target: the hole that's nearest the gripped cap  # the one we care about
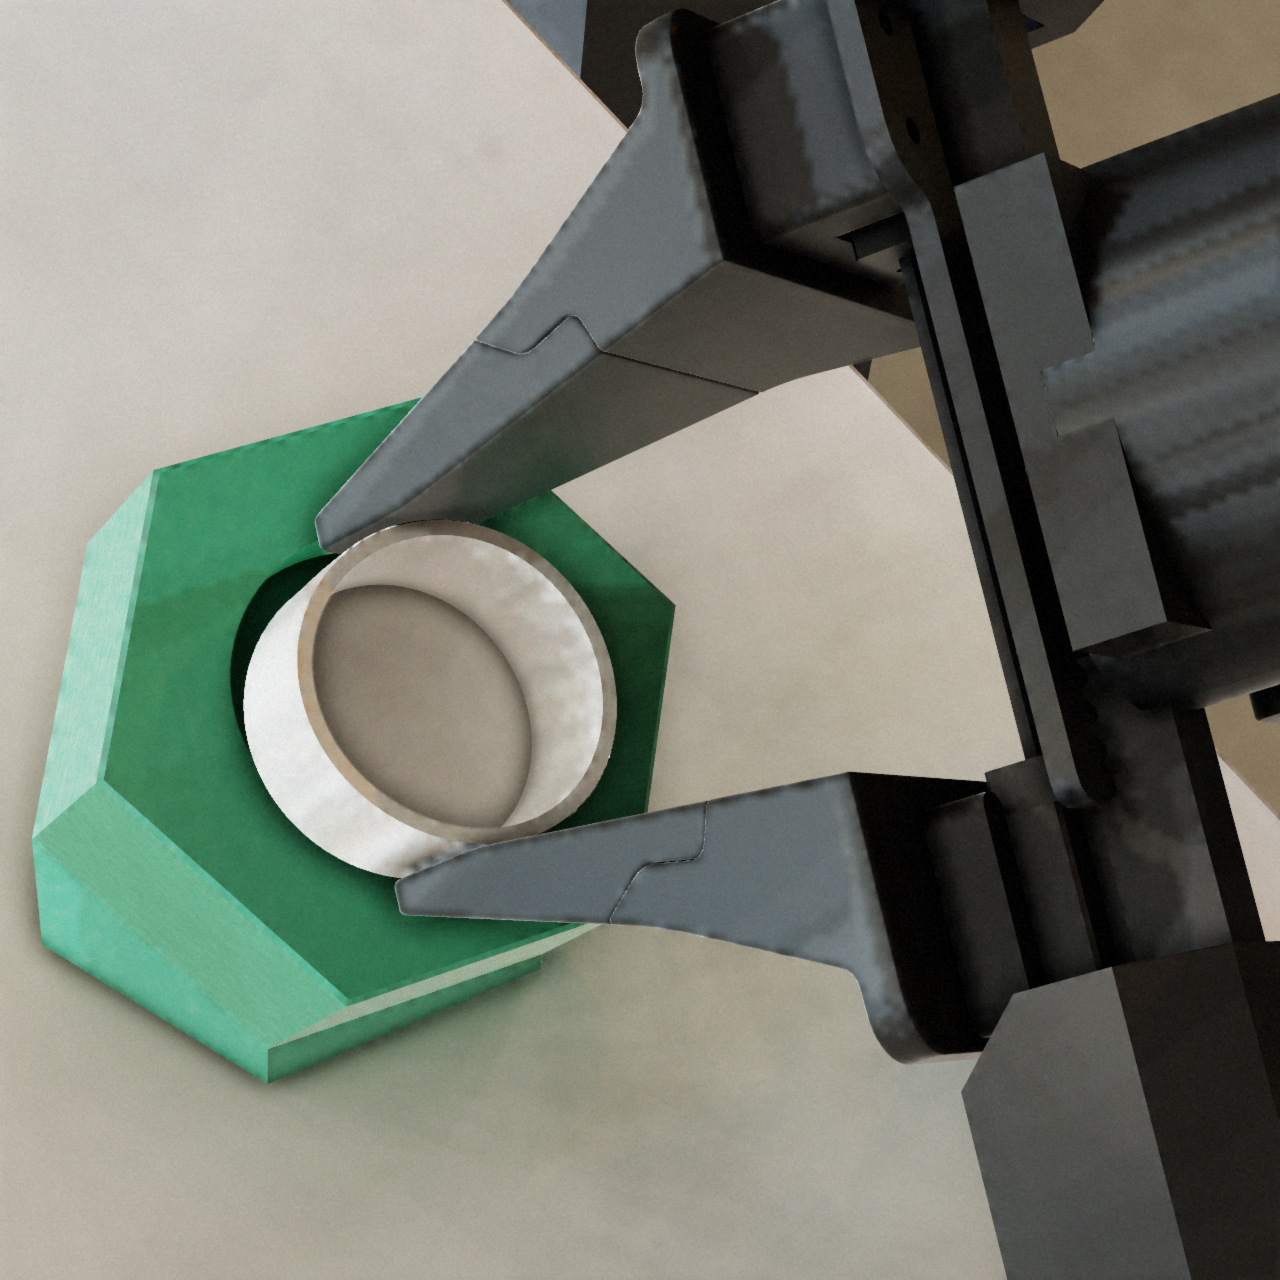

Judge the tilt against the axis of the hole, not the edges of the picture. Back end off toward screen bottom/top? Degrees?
Toward screen top, 3°
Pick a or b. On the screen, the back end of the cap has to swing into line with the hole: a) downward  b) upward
a
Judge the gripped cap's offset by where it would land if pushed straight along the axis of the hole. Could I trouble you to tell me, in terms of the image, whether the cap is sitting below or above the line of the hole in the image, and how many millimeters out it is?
Below, 6 mm
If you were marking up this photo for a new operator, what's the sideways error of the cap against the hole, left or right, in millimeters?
Left, 2 mm
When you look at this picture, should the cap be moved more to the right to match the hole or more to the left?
right
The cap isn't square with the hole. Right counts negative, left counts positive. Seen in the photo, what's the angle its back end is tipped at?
-6°
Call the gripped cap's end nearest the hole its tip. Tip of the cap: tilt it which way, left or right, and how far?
6° to the right
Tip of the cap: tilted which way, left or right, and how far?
6° to the left
